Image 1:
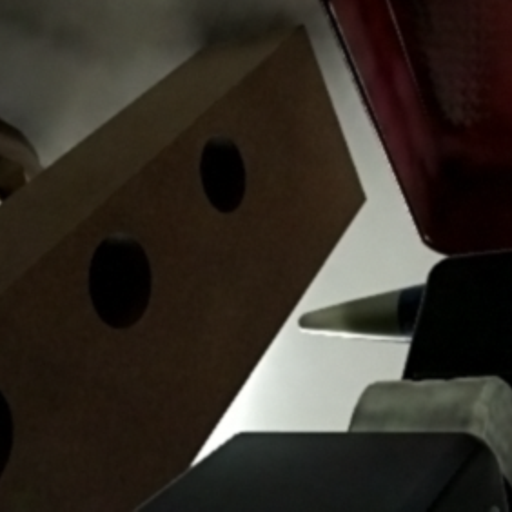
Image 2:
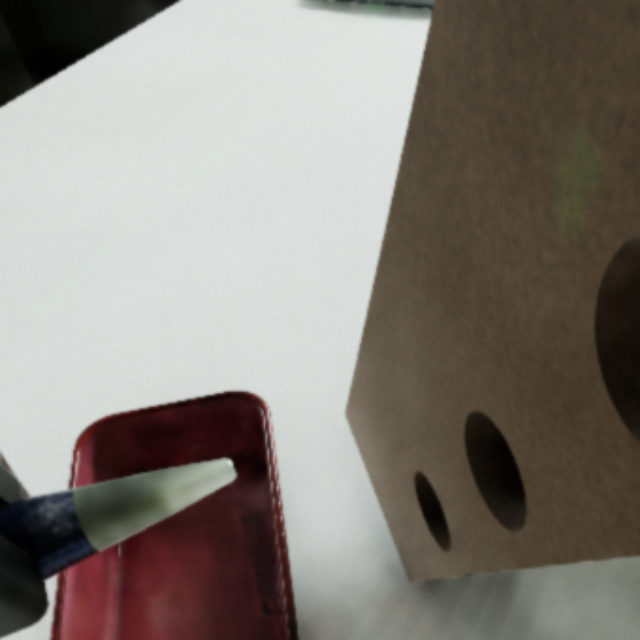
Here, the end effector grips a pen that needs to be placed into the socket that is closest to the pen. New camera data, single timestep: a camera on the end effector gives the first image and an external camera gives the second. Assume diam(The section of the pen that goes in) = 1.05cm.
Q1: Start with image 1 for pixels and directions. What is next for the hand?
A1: Shift the pen 9.4 mm up in the image and 7.7 mm towards the camera. Then slide it straight in.
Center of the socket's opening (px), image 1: x=121, y=280
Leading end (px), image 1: x=301, y=323
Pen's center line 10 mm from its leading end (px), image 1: x=356, y=319
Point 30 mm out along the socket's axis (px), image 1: x=270, y=265
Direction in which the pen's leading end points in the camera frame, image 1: [-0.88, 0.17, 0.44]
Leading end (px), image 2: x=233, y=467
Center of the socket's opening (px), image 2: x=493, y=472
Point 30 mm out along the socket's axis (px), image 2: x=268, y=555
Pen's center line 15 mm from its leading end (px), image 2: x=120, y=508
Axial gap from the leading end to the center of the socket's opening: 30.3 mm
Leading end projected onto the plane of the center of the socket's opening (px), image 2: x=455, y=389
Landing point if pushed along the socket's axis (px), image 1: x=152, y=333
